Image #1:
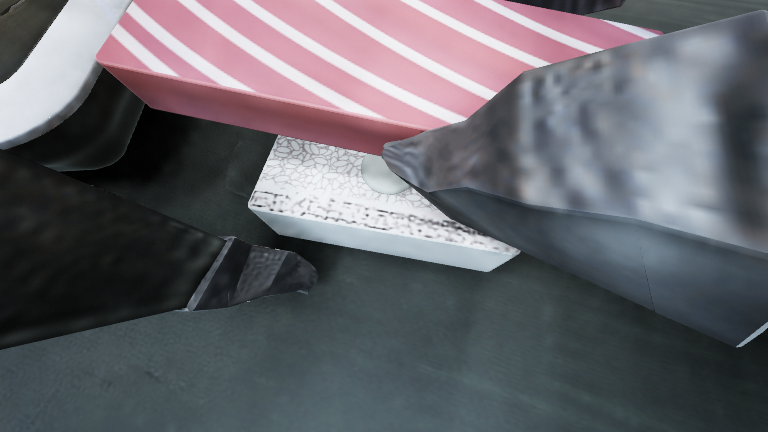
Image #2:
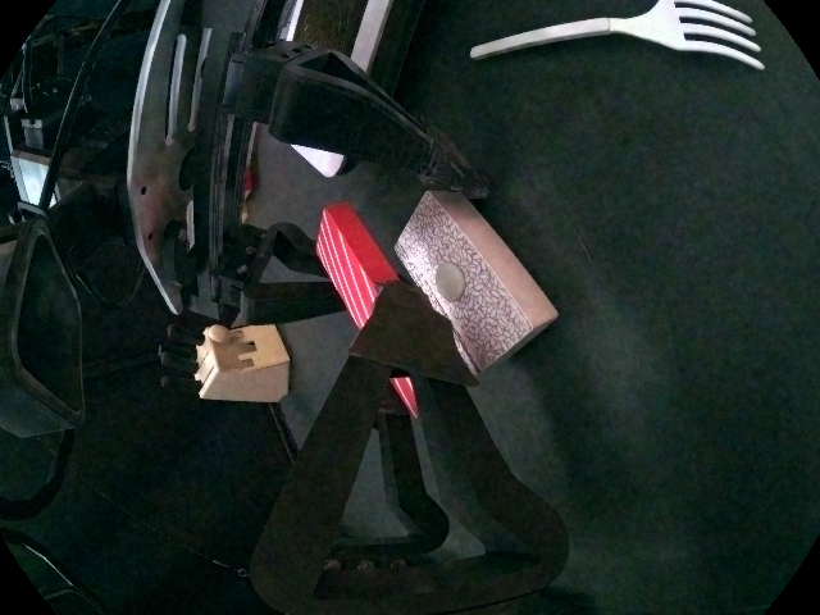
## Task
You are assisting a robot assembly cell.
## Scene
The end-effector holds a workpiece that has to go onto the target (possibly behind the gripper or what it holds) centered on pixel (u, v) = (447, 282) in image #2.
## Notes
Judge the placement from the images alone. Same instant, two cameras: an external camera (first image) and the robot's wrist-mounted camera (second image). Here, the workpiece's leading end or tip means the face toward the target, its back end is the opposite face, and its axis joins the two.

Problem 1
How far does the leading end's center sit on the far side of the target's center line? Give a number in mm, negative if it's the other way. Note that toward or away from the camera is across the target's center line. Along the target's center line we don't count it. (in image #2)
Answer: 2.4

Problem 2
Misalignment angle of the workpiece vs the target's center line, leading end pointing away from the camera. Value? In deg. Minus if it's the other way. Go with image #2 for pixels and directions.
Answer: -4

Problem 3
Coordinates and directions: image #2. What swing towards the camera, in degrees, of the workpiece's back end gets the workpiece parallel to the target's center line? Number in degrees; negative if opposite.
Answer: 4

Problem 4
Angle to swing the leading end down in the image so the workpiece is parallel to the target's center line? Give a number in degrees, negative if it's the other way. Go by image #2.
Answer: 7
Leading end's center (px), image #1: [390, 92]
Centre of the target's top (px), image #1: [390, 165]
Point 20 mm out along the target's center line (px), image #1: [390, 107]
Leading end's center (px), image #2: [389, 300]
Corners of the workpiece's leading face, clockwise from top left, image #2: [347, 200], [470, 382], [435, 405], [336, 245]
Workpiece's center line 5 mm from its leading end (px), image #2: [377, 304]
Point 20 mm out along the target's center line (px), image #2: [407, 290]
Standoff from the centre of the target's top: 26.4 mm
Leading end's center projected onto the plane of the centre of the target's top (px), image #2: [444, 287]
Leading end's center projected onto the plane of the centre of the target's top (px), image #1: [389, 175]

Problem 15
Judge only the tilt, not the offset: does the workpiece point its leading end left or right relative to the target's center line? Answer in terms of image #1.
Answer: Left
